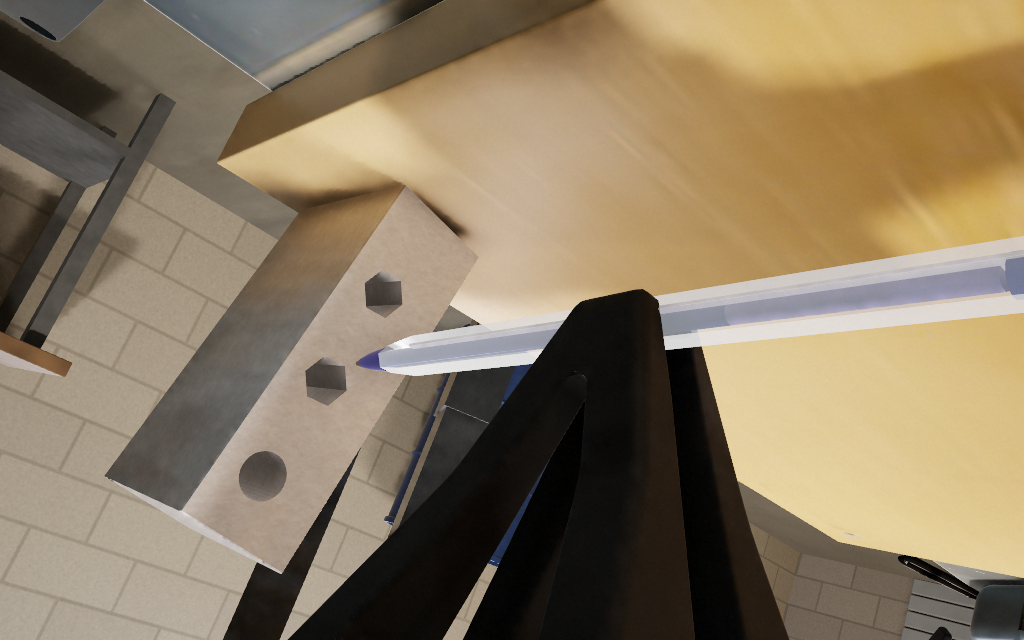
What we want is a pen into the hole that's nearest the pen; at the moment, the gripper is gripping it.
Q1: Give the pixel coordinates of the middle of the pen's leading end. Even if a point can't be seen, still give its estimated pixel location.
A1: (357, 363)
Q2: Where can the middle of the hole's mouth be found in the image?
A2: (326, 380)
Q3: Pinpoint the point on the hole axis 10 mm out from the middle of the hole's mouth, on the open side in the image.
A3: (347, 382)
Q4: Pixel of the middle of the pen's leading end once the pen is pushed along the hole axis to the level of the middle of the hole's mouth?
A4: (334, 362)
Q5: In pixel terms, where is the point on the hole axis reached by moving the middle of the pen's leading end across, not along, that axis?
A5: (348, 382)
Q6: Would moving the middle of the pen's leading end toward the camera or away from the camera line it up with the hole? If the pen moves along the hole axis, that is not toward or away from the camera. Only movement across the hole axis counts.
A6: toward
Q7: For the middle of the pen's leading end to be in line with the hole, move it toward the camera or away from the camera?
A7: toward
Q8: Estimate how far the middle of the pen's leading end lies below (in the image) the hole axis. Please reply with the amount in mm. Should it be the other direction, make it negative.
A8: -4.4
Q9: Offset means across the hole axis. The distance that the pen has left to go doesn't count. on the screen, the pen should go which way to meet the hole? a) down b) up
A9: a
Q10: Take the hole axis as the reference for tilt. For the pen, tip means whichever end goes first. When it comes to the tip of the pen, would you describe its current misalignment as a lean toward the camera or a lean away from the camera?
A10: Toward
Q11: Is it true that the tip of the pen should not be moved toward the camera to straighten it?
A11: Yes
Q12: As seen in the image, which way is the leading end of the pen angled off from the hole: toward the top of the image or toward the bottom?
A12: bottom
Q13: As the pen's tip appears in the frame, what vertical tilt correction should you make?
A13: Tip tilted up
